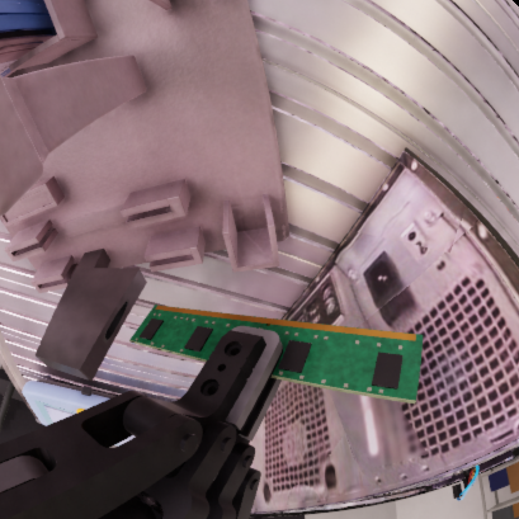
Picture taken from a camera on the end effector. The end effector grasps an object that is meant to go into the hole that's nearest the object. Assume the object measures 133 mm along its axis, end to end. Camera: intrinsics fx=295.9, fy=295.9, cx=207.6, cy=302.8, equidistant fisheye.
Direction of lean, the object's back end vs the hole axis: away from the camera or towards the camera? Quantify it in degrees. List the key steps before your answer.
If it were straight, the object would be seen about 55° from end-on
It's seen about 40° from end-on
Its back end leans 55 - 40 = 15° towards the camera, so its leading end points away from the camera
Answer: towards, 15 degrees

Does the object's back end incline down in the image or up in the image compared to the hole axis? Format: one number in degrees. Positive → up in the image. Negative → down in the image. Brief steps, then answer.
Leading end at [143, 323]
50 mm back along its center line: [216, 336]
If it were straight, that would be at [229, 333]
The difference has a component of 4.8 px down in the image
At about 2.19 px/mm, that's 4.8 / 2.19 = 2.2 mm
Its back end leans asin(2.2 / 50) = 3° that way, so its leading end points up in the image
Answer: -3

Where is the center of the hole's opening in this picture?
[116, 319]

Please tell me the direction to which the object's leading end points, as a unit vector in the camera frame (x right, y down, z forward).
[-0.79, -0.08, 0.61]

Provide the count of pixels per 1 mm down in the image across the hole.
1.7

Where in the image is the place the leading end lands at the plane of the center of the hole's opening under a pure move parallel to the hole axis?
[114, 319]
